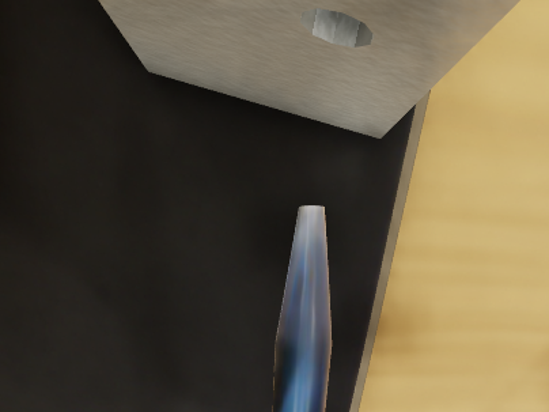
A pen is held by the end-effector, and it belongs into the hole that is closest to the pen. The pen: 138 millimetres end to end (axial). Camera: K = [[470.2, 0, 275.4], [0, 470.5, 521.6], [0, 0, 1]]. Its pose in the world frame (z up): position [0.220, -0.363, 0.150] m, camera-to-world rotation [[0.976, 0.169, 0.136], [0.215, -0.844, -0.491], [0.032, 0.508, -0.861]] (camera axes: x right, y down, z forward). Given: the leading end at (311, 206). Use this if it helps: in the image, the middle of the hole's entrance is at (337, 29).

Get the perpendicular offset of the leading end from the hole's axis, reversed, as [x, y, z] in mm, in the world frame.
[-1.3, 0.0, -5.9]

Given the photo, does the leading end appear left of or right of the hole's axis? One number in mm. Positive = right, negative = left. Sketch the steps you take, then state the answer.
Leading end at (311, 206), hole at (337, 29)
Gap along the axis ≈ 21.5 mm
Pushed straight in, it lands at (352, 14)
Its miss has a component of 12.5 px right
Scale that way ≈ 7.39 px/mm
Offset = 12.5 / 7.39 = 1.7 mm
Final answer: 1.7

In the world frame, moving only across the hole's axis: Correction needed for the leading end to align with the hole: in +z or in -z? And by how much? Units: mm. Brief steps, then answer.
Move right ≈ -1.7 mm, along [1.00, 0.00, 0.07]
Move away from the camera ≈ 5.8 mm, along [0.07, 0.00, -1.00]
z: -1.7 × 0.07 + 5.8 × -1.0 = -5.9 mm
Final answer: 5.9 mm -z

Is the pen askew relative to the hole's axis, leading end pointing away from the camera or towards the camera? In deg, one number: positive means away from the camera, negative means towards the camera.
1

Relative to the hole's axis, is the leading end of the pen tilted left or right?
Left

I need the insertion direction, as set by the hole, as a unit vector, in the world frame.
[0.00, 1.00, 0.00]

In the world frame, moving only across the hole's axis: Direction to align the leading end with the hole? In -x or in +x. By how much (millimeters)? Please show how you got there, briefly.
Move right ≈ -1.7 mm, along [1.00, 0.00, 0.07]
Move away from the camera ≈ 5.8 mm, along [0.07, 0.00, -1.00]
x: -1.7 × 1.0 + 5.8 × 0.07 = -1.3 mm
Final answer: 1.3 mm -x

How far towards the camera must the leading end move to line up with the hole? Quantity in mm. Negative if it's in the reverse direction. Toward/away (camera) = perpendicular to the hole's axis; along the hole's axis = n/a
-5.8

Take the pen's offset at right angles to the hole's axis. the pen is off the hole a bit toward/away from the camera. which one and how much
toward, 5.8 mm

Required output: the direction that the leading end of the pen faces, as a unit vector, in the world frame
[-0.19, 0.98, -0.04]
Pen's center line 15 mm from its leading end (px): (306, 313)
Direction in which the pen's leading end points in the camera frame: [0.02, -0.88, -0.48]
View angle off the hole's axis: 73 deg
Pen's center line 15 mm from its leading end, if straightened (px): (289, 311)
